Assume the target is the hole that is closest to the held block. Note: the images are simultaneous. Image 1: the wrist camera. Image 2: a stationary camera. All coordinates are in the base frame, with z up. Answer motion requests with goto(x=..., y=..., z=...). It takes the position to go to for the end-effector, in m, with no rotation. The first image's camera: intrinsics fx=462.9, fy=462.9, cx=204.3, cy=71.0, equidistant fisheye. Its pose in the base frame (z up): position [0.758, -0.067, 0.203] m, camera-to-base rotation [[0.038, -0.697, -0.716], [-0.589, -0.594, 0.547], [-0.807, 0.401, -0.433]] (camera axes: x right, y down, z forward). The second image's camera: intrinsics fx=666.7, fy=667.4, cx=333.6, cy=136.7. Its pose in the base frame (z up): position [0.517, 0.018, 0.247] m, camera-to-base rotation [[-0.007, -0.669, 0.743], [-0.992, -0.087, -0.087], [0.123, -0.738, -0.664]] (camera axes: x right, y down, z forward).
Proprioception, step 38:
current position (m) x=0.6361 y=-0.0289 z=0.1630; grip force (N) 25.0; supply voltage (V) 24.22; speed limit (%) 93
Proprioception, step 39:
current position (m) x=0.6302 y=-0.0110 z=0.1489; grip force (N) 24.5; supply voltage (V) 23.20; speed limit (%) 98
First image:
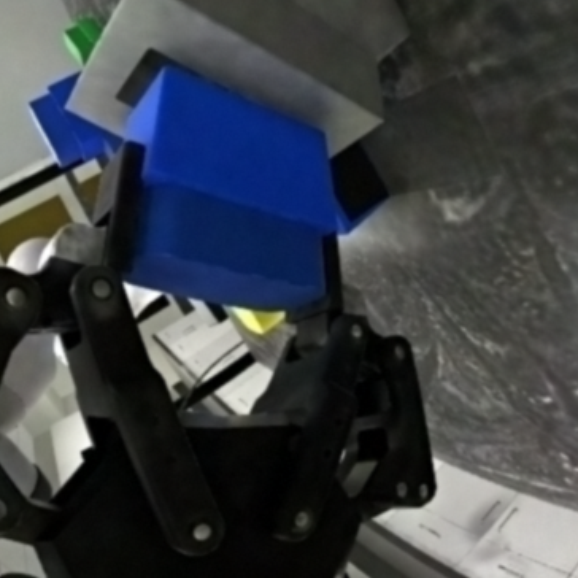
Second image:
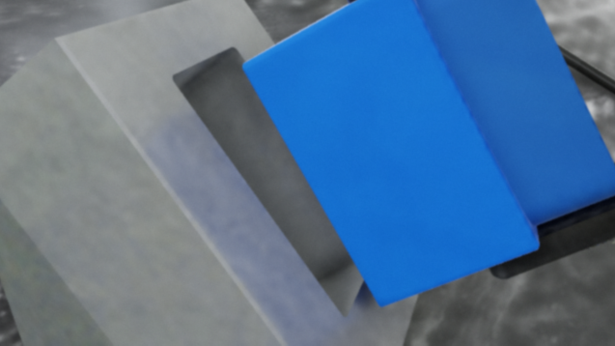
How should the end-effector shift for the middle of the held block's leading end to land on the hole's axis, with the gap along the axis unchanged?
goto(x=0.6265, y=-0.0054, z=0.1543)

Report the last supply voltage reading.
23.20 V
